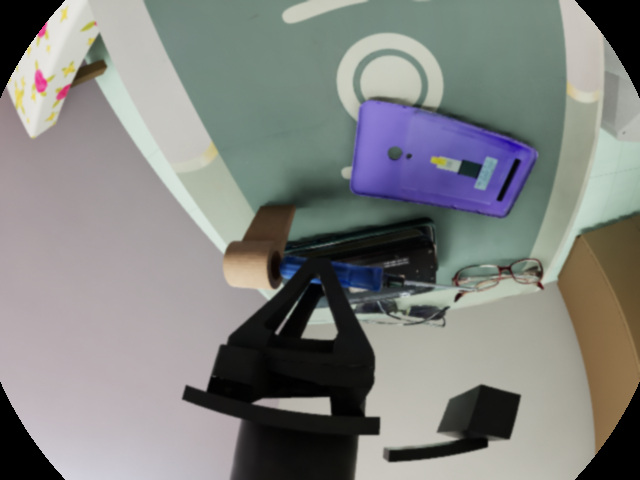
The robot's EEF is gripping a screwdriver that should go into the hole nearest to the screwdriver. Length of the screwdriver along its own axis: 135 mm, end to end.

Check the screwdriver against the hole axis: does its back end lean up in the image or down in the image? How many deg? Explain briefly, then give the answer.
Leading end at [282, 265]
50 mm back along its center line: [352, 276]
If it were straight, that would be at [354, 267]
The difference has a component of 8.5 px down in the image
At about 1.52 px/mm, that's 8.5 / 1.52 = 5.6 mm
Its back end leans asin(5.6 / 50) = 6° that way, so its leading end points up in the image
Answer: Down, 6°
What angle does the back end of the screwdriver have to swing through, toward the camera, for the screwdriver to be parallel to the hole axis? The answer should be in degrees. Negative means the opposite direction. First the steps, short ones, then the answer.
If it were straight, the screwdriver would be seen about 71° from end-on
It's seen about 66° from end-on
Its back end leans 71 - 66 = 5° toward the camera, so its leading end points away from the camera
Answer: -5
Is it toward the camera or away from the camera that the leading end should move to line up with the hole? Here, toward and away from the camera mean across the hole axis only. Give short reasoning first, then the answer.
Leading end at [282, 265], hole at [276, 265]
Gap along the axis ≈ 2.7 mm
Pushed straight in, it lands at [278, 265]
Its miss has a component of 2.3 px away from the camera
Scale that way ≈ 0.5 px/mm
Offset = 2.3 / 0.5 = 4.6 mm
Answer: Toward
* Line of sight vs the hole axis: 69°
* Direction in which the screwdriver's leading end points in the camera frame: [-0.95, -0.10, 0.28]
